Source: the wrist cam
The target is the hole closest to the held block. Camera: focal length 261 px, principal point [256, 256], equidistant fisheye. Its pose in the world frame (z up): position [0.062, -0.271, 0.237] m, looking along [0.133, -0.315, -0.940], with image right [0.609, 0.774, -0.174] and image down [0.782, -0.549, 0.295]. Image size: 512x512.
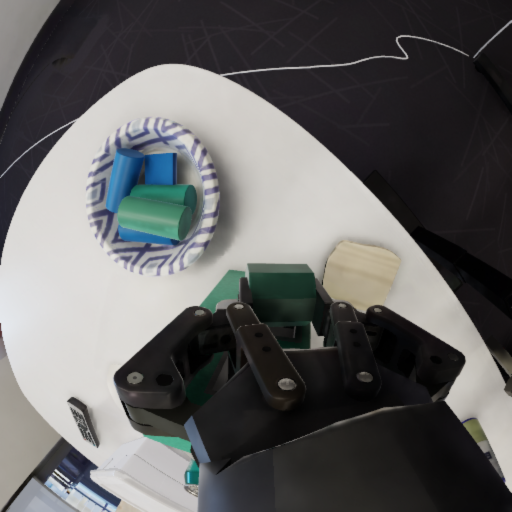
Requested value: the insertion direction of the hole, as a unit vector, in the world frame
[0.74, -0.67, 0.00]
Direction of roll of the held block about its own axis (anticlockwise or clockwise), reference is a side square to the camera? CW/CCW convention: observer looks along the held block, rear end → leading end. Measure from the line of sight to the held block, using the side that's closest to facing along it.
anticlockwise
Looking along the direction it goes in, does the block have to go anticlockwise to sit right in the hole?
No
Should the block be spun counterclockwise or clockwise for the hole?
Clockwise
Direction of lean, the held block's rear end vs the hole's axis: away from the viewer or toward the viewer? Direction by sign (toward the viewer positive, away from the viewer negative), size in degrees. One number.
1
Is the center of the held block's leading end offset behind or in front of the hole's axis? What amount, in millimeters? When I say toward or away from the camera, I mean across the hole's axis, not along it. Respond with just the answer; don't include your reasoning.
in front, 4.5 mm
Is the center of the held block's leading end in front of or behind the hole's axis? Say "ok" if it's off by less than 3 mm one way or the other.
in front
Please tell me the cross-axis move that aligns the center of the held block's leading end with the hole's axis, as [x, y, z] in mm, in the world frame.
[-4.3, -4.7, -4.0]
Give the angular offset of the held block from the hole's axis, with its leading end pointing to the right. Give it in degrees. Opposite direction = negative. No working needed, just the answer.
1
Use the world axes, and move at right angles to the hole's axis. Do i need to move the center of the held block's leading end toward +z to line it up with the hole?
no
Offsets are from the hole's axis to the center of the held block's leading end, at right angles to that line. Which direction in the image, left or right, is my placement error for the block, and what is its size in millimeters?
Right, 6.1 mm
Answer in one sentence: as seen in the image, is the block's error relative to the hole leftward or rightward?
Its error is rightward.
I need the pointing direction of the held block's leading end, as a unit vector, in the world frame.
[0.75, -0.66, -0.01]
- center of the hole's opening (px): [266, 317]
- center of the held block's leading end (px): [275, 320]
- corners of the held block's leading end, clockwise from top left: [244, 313], [299, 312], [306, 326], [246, 328]
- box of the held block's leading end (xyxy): [244, 312, 306, 328]
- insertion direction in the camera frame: [-0.07, 0.95, 0.31]
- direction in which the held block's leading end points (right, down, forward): [-0.05, 0.95, 0.32]
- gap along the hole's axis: 1.2 mm
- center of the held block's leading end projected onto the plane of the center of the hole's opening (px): [274, 321]
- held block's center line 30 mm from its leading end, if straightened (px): [279, 279]
